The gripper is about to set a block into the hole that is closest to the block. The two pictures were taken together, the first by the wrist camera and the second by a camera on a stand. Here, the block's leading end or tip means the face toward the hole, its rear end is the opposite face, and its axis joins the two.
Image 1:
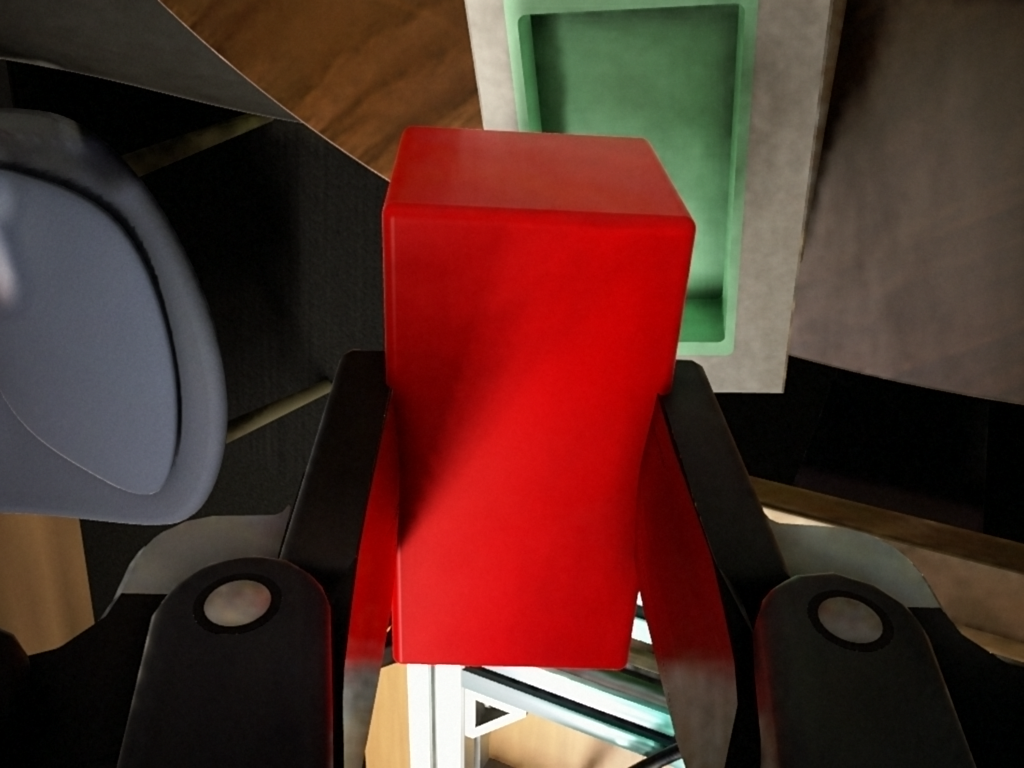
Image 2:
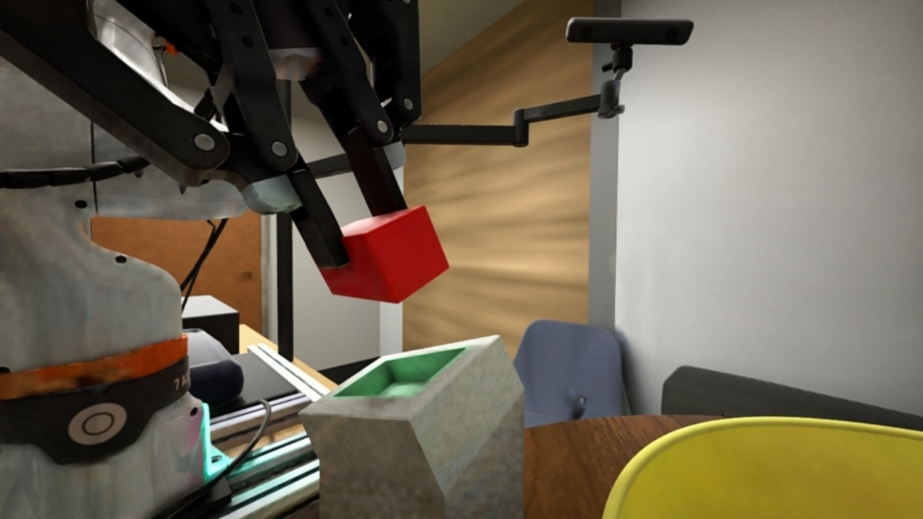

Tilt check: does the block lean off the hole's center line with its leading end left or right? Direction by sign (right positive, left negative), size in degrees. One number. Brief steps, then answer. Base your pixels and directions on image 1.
Leading end at (515, 351)
20 mm back along its center line: (519, 433)
If it were straight, that would be at (494, 464)
The difference has a component of 22.4 px right
At about 8.52 px/mm, that's 22.4 / 8.52 = 2.6 mm
Its rear end leans asin(2.6 / 20) = 7° that way, so its leading end points left
Final answer: -7
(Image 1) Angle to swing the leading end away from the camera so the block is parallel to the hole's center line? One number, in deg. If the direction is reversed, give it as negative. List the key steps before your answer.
Leading end at (515, 351)
20 mm back along its center line: (519, 433)
If it were straight, that would be at (494, 464)
The difference has a component of 28.4 px toward the camera
At about 5.58 px/mm, that's 28.4 / 5.58 = 5.1 mm
Its rear end leans asin(5.1 / 20) = 15° that way, so its leading end points away from the camera
Final answer: -15
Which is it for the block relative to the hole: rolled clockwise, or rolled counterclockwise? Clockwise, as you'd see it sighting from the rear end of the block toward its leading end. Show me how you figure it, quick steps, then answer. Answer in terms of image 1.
Across its leading end, its midline runs from (405, 347) to (623, 354)
Matched to the hole, that would run from (406, 361) to (624, 340)
So it's rolled about 9° clockwise
Final answer: Clockwise
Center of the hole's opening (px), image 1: (633, 199)
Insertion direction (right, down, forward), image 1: [0.13, -0.70, 0.70]
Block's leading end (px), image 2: (386, 283)
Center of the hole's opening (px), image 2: (395, 373)
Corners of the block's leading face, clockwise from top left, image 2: (332, 295), (379, 268), (451, 267), (398, 305)
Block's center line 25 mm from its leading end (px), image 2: (363, 232)
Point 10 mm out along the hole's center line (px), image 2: (385, 352)
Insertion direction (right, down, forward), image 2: [0.41, 0.91, 0.02]
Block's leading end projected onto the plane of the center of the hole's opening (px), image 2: (420, 355)
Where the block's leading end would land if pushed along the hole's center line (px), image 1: (543, 198)
